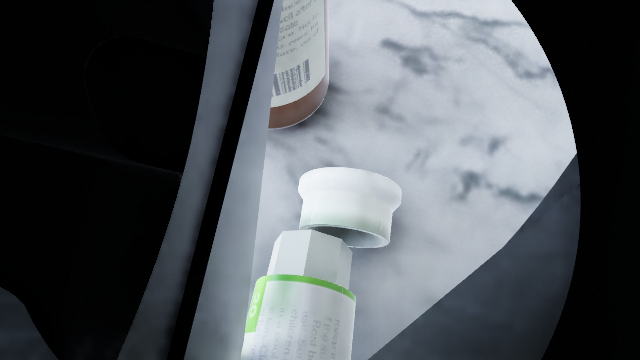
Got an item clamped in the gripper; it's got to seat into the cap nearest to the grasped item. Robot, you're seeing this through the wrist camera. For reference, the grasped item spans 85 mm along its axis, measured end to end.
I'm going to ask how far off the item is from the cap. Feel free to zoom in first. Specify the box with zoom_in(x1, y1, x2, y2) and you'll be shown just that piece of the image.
zoom_in(210, 140, 430, 360)
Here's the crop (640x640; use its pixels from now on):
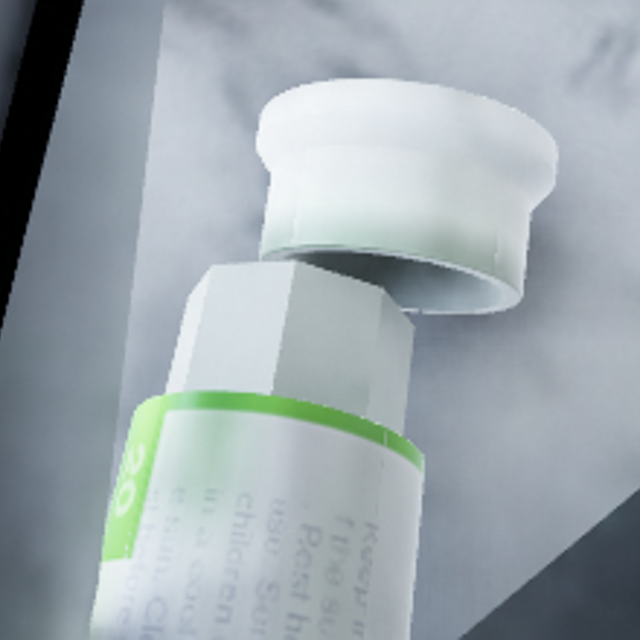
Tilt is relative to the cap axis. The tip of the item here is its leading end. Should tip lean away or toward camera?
toward
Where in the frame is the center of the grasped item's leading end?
(300, 310)
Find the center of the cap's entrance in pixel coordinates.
(388, 283)
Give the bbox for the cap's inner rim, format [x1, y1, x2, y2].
[275, 250, 505, 310]
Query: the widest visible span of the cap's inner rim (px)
231 px
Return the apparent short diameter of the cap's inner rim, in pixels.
50 px
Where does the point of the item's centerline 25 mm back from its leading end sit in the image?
(257, 563)
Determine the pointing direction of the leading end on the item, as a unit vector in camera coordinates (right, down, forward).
[0.15, -0.82, 0.55]
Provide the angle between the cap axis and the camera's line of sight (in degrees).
78°
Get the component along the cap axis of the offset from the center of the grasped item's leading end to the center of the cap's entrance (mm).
5.0 mm
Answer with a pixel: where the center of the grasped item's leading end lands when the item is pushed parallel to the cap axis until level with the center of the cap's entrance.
(308, 264)
